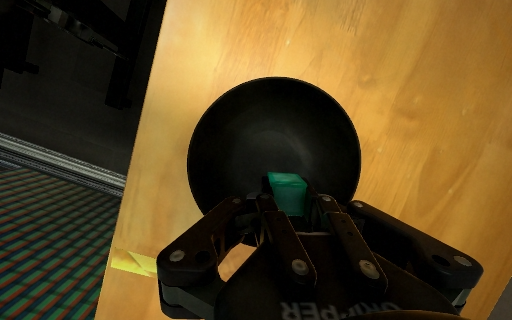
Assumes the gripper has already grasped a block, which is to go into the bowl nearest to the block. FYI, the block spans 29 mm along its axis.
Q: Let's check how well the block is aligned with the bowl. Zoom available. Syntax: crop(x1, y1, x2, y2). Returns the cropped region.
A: crop(160, 0, 470, 310)
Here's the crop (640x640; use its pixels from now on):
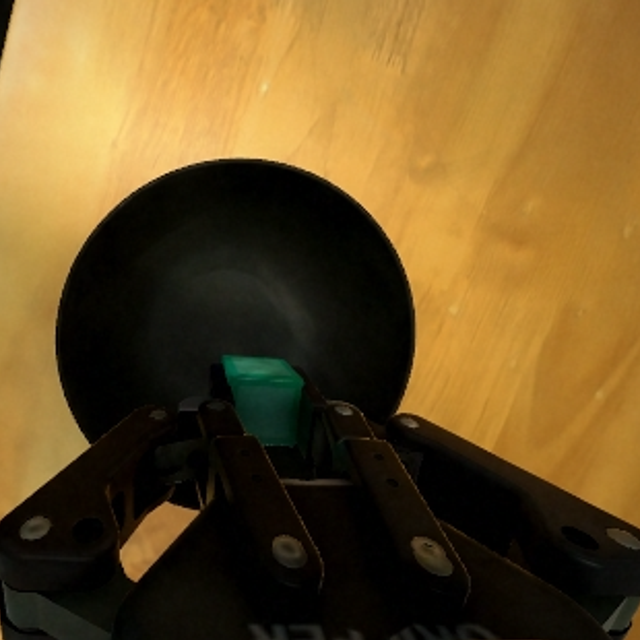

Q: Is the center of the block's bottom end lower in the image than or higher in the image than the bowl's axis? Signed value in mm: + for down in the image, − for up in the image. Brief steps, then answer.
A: Leading end at (249, 385), bowl at (239, 349)
Gap along the axis ≈ 10.3 mm
Pushed straight in, it lands at (245, 379)
Its miss has a component of 29.6 px down in the image
Scale that way ≈ 2.05 px/mm
Offset = 29.6 / 2.05 = 14.4 mm
Final answer: 14.4

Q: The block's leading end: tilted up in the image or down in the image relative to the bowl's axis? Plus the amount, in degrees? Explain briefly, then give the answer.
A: Leading end at (249, 385)
20 mm back along its center line: (258, 402)
If it were straight, that would be at (258, 400)
The difference has a component of 1.9 px down in the image
At about 2.39 px/mm, that's 1.9 / 2.39 = 0.8 mm
Its rear end leans asin(0.8 / 20) = 2° that way, so its leading end points up in the image
Final answer: 2° up
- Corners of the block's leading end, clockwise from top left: (221, 354), (284, 358), (276, 415), (215, 412)
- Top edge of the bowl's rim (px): (242, 163)
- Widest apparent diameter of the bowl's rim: 353 px
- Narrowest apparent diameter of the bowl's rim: 342 px
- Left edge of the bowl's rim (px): (60, 351)
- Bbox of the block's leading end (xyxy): [215, 354, 284, 415]
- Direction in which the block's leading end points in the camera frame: [-0.05, -0.20, 0.98]
